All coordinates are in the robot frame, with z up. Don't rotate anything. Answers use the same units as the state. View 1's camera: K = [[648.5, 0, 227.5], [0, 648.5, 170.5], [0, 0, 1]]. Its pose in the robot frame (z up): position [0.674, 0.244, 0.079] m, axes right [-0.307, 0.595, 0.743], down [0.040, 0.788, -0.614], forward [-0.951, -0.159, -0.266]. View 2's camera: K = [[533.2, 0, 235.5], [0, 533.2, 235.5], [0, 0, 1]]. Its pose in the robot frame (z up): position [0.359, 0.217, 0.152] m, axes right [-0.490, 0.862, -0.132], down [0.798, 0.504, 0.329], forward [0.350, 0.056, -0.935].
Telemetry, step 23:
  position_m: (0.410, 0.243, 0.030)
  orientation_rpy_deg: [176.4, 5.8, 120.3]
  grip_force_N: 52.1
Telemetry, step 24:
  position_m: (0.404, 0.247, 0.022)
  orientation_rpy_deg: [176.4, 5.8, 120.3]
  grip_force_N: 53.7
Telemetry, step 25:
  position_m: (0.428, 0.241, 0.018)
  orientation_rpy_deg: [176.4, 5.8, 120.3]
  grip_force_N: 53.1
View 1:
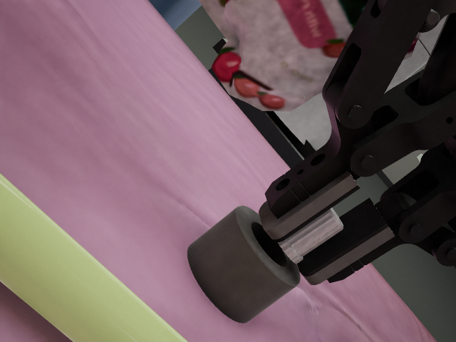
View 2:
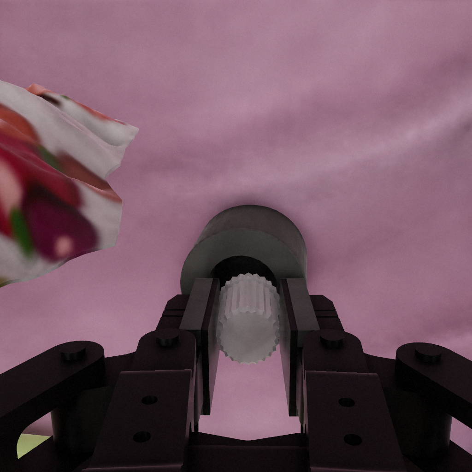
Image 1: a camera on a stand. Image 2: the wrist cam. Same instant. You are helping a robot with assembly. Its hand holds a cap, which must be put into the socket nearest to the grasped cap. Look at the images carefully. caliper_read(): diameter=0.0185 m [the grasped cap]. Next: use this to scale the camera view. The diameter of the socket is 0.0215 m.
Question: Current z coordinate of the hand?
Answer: 0.018
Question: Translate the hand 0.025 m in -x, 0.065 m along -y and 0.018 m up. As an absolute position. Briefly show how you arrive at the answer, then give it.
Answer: Now at (0.428, 0.241, 0.018)
Move by (-0.025, -0.065, 0.018)
x: 0.428 - 0.025 = 0.403
y: 0.241 - 0.065 = 0.176
z: 0.018 + 0.018 = 0.036
Final answer: (0.403, 0.176, 0.036)
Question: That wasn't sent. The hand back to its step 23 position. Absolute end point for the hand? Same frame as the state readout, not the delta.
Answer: (0.410, 0.243, 0.030)
